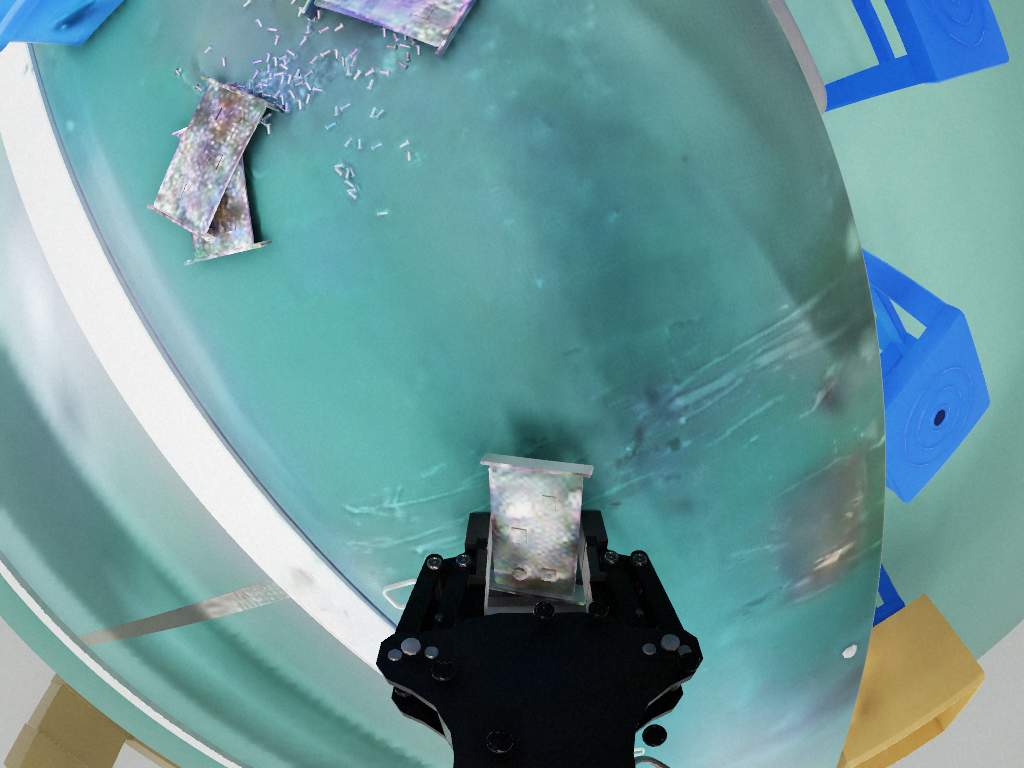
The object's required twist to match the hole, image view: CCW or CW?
CCW
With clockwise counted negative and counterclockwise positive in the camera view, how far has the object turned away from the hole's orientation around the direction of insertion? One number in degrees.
-16.2°
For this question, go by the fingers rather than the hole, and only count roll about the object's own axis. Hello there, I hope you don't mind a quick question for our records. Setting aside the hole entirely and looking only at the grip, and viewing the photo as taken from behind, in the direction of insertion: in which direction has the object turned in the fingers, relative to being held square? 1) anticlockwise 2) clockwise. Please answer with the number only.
2
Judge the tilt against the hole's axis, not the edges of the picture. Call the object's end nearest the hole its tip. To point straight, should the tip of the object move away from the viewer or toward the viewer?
away
